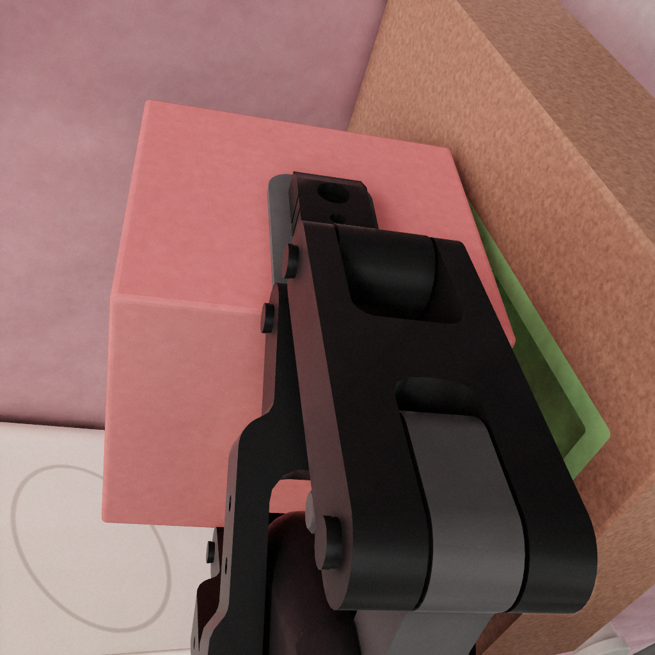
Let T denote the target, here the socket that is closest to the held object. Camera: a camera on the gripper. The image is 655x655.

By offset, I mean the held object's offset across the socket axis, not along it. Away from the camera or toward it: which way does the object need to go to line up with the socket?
away

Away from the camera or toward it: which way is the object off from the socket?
toward

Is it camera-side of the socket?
Yes.

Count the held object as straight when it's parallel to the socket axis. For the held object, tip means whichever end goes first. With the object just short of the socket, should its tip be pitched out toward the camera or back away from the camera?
Back away from the camera

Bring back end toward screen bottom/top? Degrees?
Toward screen bottom, 8.2°

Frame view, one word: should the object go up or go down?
down

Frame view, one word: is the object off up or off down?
up

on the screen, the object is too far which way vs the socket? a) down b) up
b
